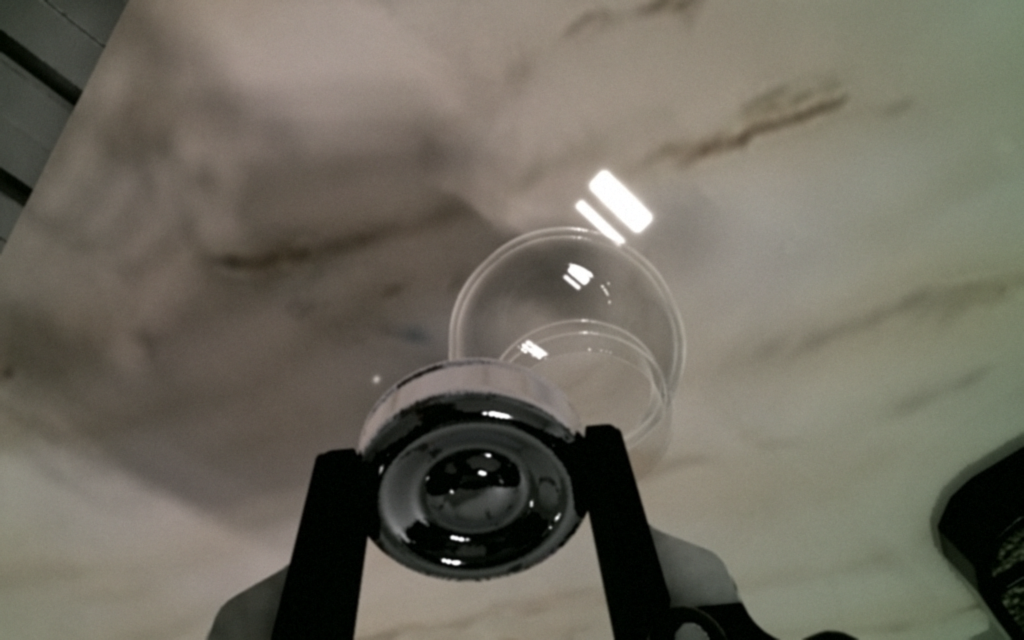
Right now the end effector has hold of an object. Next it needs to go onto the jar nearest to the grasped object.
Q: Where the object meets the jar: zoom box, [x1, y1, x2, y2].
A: [150, 60, 730, 640]
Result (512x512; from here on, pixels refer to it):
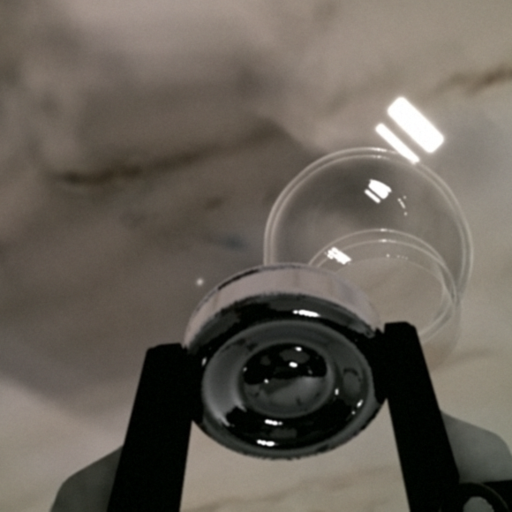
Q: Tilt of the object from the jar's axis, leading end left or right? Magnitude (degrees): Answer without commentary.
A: left, 4°
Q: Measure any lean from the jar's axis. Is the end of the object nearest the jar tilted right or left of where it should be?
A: left
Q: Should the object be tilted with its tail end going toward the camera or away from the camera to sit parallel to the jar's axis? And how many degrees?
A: toward, 1°
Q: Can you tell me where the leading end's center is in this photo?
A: x=286, y=349
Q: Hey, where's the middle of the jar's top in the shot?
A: x=380, y=326
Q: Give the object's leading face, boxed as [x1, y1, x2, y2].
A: [185, 261, 384, 423]
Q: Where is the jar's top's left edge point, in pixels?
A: x=296, y=330
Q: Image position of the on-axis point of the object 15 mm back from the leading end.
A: x=287, y=390
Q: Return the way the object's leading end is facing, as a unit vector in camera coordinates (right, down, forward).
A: [-0.08, -0.41, 0.91]
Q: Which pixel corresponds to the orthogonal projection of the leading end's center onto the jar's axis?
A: x=384, y=349
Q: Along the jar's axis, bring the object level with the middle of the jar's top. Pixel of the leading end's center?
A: x=288, y=327
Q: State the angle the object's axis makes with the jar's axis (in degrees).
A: 4°
